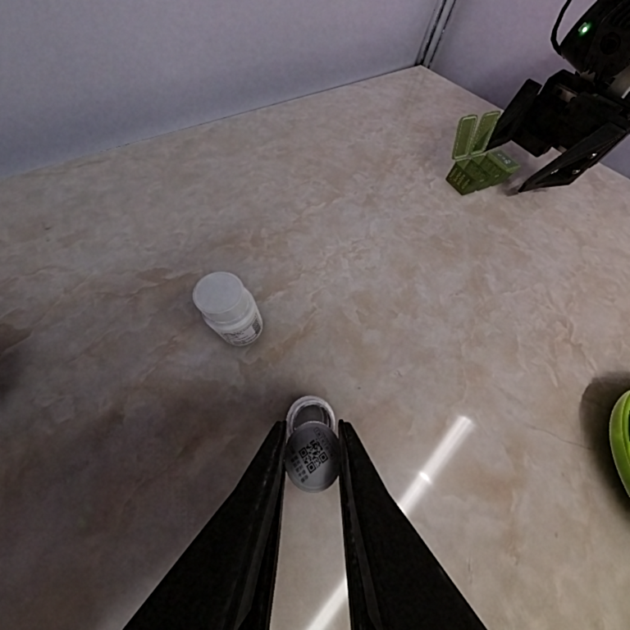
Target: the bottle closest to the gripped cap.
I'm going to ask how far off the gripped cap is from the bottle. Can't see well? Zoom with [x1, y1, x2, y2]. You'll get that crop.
[230, 370, 420, 560]
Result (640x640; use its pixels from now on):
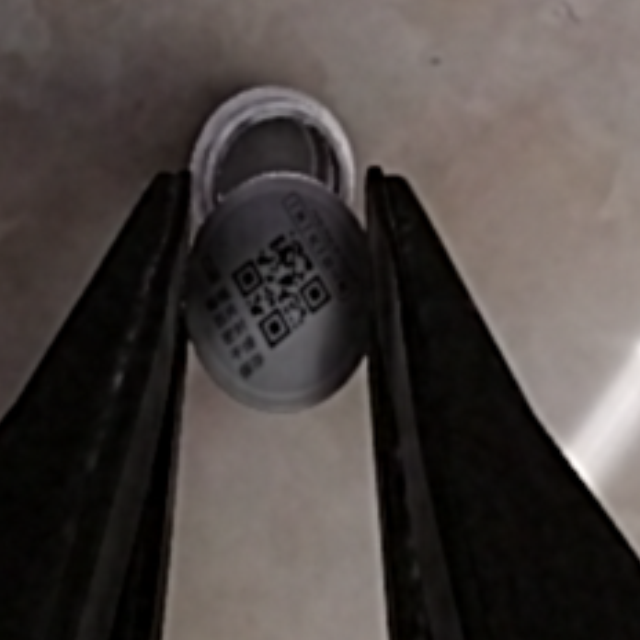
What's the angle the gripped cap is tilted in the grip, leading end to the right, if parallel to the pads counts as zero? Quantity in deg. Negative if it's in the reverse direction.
0
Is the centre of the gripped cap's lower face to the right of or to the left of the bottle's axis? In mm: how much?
0 mm
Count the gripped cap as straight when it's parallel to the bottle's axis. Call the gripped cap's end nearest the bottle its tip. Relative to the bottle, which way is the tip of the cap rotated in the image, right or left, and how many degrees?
Right, 6 degrees
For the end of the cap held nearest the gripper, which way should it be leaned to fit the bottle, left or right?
right
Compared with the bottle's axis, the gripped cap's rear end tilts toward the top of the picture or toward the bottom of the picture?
Up
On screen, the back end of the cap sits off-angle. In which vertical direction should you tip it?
Down
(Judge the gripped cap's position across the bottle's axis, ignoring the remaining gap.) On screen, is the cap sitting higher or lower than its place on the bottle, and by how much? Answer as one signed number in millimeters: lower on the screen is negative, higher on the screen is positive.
-11 mm
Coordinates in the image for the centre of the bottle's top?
(281, 185)
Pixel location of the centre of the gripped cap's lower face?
(282, 277)
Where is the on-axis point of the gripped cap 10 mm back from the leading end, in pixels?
(281, 284)
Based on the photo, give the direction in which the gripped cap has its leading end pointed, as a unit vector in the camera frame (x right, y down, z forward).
[0.00, 0.50, 0.87]
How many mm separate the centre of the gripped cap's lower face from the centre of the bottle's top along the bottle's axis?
Can't tell exactly from nearly end-on: roughly 0 to 11 mm. A look from the side would help.
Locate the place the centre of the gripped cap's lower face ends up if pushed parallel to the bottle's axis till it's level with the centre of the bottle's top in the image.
(279, 270)
